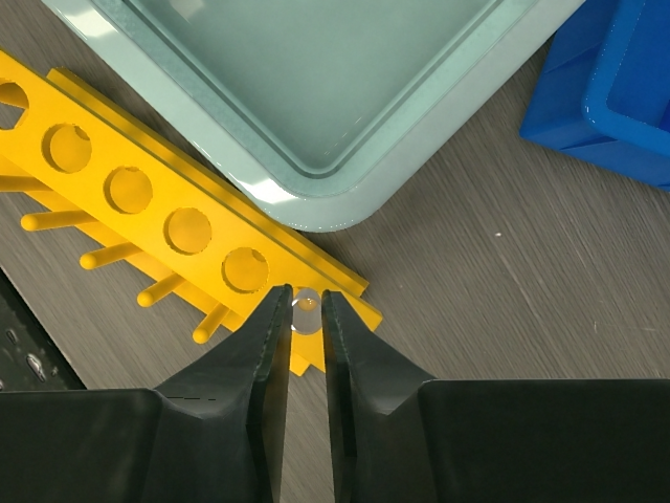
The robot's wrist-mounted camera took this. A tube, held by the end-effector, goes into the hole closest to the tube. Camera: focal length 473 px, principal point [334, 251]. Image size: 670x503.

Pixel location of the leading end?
[307, 299]

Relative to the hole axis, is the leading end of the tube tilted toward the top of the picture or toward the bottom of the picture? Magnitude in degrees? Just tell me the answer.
Down, 9.5°

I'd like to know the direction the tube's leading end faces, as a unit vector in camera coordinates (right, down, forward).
[-0.05, 0.04, 1.00]

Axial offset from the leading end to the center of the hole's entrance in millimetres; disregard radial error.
Hard to tell when looking along the axis: about 0 to 14 mm. A side view would settle it.

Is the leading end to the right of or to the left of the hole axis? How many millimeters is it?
Right, 3.1 mm

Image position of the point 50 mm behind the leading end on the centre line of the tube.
[306, 308]

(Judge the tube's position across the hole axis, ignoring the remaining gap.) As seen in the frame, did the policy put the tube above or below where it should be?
Above

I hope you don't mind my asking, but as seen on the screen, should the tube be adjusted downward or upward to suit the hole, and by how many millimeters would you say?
Downward, 5.3 mm

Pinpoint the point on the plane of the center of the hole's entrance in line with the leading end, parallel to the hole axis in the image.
[307, 298]

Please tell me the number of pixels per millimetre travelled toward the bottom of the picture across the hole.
2.1

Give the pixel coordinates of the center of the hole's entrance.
[301, 309]
